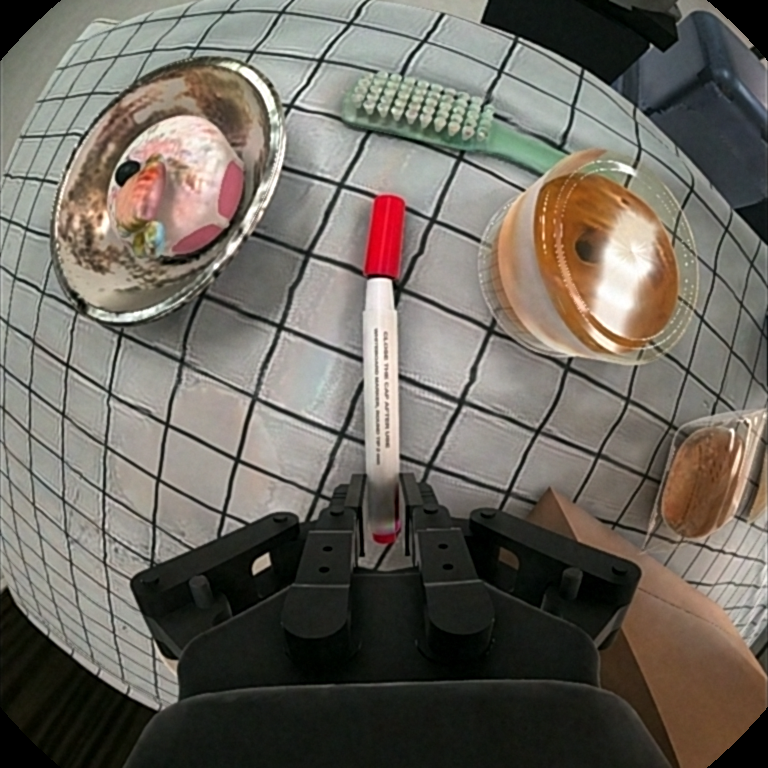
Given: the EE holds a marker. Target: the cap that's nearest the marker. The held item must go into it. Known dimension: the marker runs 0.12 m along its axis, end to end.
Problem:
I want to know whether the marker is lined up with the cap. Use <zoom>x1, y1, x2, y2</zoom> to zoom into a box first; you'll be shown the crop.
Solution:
<zoom>310, 260, 460, 410</zoom>
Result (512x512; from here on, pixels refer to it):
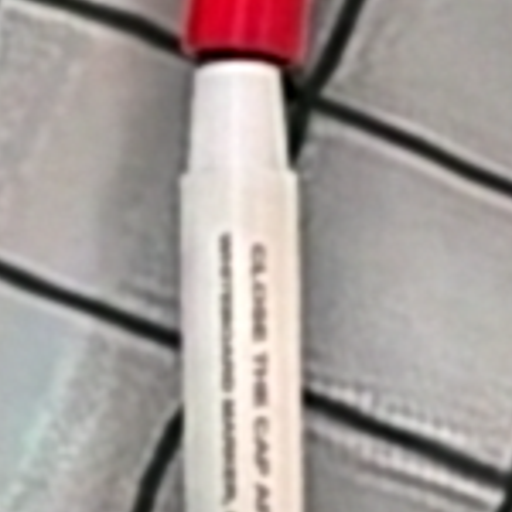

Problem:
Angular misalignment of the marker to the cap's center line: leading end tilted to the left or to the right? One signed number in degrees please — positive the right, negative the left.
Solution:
-7

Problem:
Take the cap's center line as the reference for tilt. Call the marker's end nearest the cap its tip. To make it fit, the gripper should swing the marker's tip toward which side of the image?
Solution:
Right

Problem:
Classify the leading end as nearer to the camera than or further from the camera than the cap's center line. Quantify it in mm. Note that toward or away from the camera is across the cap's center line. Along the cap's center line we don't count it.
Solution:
Hard to tell from this view: probably between 13.0 mm nearer and 1.0 mm further. I'd look again from closer, or from another side.
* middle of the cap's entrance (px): (242, 57)
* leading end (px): (236, 70)
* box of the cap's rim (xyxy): [191, 48, 293, 66]
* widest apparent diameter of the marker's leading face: 86 px
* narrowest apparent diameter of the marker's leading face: 22 px
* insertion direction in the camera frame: [0.11, -0.98, -0.16]
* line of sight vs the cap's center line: 82°
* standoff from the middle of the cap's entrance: 2.1 mm
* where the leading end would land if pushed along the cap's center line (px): (238, 55)
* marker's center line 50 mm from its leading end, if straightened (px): (195, 449)
